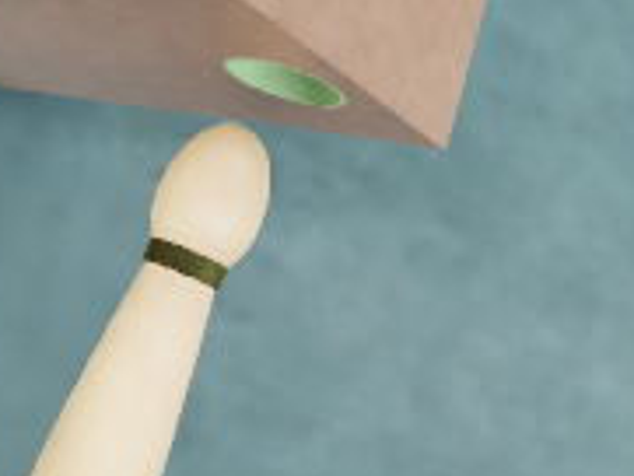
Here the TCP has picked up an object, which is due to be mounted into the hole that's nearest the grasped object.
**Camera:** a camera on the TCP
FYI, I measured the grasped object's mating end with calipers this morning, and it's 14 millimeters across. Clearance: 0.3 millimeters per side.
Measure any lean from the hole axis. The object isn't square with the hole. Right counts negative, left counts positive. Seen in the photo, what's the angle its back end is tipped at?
5°

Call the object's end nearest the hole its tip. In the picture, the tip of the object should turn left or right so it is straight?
left

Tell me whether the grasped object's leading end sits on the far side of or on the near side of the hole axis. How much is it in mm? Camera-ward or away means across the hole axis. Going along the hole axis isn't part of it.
8.4 mm to the far side

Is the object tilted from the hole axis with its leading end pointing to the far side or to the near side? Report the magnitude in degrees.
2° to the far side

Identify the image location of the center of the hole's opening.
(284, 83)

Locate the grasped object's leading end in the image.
(242, 128)

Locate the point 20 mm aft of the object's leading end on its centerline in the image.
(182, 269)

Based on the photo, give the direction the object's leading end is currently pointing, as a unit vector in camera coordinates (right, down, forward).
[0.37, -0.90, 0.21]

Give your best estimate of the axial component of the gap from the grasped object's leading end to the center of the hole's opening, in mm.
5.3

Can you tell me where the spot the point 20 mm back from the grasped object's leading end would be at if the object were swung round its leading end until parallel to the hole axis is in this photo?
(196, 274)

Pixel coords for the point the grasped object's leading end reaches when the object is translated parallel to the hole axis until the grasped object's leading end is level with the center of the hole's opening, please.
(254, 90)
